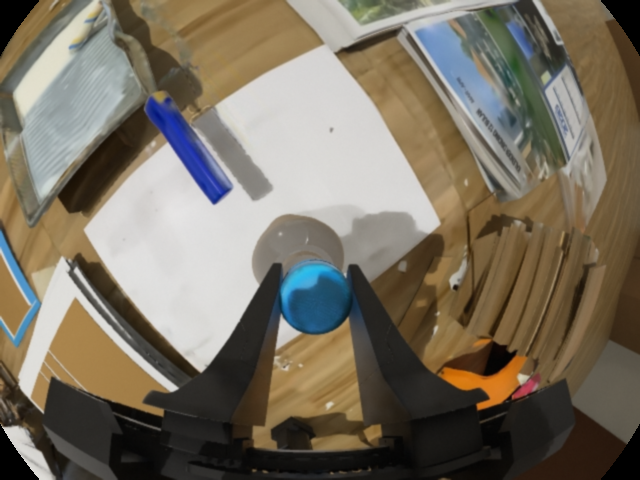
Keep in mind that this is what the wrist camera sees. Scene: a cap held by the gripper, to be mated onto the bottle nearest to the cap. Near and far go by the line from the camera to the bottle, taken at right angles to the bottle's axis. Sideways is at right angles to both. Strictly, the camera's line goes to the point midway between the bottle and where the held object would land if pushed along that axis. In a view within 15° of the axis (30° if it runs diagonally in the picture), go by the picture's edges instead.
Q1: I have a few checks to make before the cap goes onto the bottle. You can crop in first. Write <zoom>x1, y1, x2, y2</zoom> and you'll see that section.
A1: <zoom>220, 200, 350, 330</zoom>
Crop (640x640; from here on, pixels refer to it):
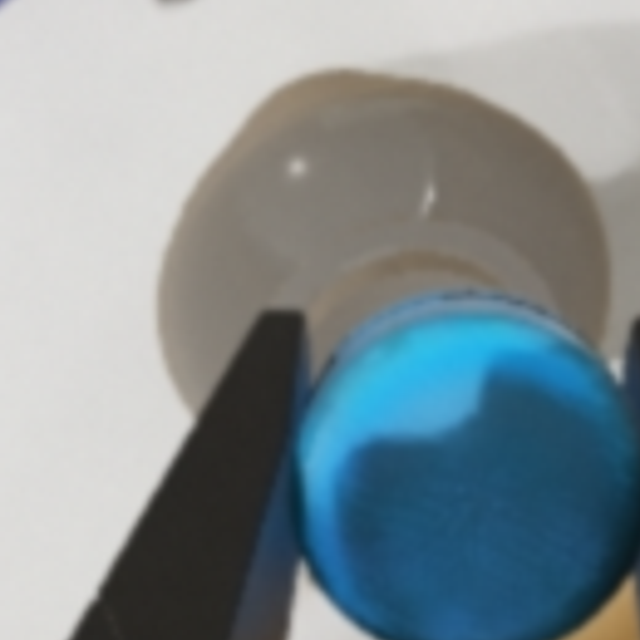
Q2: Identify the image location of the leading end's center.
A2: (466, 455)
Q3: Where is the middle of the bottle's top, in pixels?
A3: (422, 397)
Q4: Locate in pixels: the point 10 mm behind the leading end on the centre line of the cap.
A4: (472, 481)
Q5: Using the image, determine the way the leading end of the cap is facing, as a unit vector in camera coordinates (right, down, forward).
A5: [-0.07, -0.03, 1.00]
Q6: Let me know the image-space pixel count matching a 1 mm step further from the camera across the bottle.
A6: 9.4
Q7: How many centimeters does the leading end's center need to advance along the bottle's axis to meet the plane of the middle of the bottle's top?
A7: 0.68 cm
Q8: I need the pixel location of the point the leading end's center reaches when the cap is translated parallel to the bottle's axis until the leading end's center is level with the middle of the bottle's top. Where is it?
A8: (454, 430)
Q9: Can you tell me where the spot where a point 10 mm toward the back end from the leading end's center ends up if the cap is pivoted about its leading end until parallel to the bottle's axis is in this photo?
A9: (486, 495)
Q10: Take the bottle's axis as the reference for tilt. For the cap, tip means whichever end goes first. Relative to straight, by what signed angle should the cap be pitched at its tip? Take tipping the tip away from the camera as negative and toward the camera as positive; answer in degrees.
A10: +10°
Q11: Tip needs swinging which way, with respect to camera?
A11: Toward the camera.
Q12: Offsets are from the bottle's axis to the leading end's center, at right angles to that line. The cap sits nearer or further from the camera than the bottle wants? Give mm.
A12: Further, 4.7 mm.
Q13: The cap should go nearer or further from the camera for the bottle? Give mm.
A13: Nearer, 4.7 mm.
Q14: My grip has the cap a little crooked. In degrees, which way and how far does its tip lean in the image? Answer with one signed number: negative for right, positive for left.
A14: -4°
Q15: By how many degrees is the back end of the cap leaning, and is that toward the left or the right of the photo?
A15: 4°, toward the left.
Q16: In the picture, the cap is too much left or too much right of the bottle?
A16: Too much right
